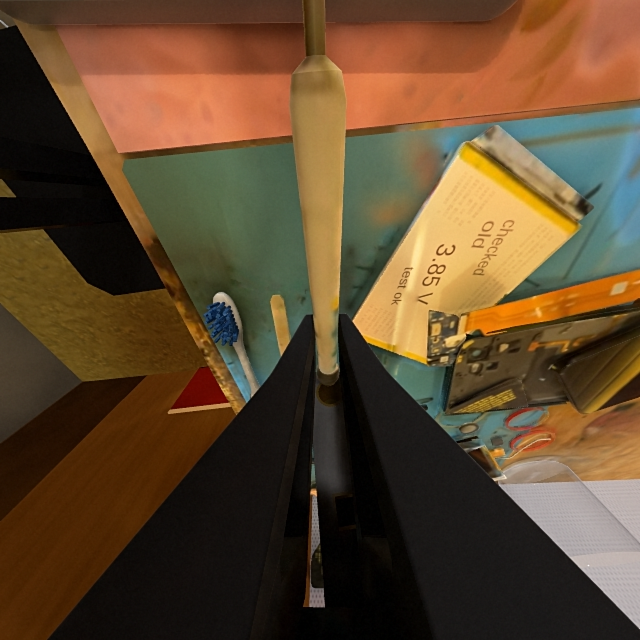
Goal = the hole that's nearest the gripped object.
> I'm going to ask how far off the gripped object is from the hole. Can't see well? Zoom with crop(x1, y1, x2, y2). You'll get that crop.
crop(270, 340, 380, 450)
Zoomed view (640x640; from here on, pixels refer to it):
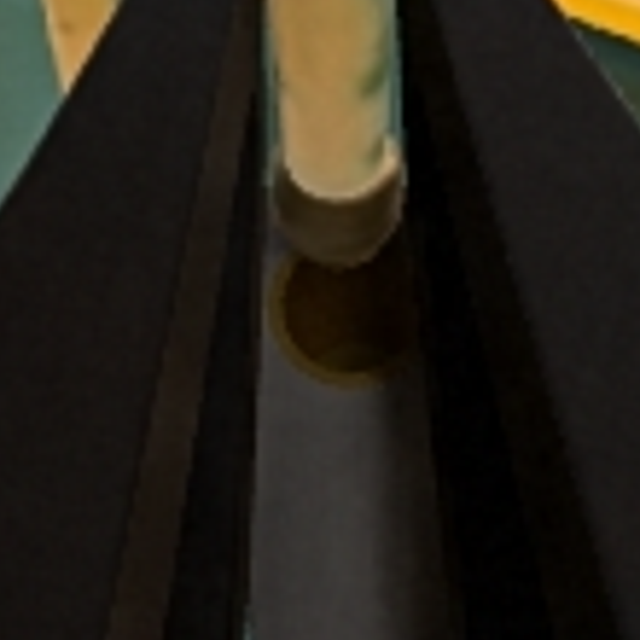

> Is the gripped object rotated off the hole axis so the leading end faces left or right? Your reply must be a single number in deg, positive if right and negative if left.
-1

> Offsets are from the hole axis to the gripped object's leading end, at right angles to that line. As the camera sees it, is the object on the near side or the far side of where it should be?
the far side

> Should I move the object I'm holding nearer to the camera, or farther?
I should move it nearer.

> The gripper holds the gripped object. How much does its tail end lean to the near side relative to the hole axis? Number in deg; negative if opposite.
5

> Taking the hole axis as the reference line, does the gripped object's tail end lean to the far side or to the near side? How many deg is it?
Near side, 5 degrees

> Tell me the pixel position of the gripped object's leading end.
(337,220)

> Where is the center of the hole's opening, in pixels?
(350,303)

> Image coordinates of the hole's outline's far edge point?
(345,238)

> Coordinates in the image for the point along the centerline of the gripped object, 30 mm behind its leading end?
(330,44)

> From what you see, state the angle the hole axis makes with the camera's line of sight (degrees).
24 degrees

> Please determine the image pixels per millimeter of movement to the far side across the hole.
10.9

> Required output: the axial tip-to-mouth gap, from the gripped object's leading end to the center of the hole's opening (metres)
0.0037 m

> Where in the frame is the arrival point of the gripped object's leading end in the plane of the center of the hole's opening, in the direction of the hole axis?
(339,239)

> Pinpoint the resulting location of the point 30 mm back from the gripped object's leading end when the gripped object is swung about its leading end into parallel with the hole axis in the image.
(322,14)
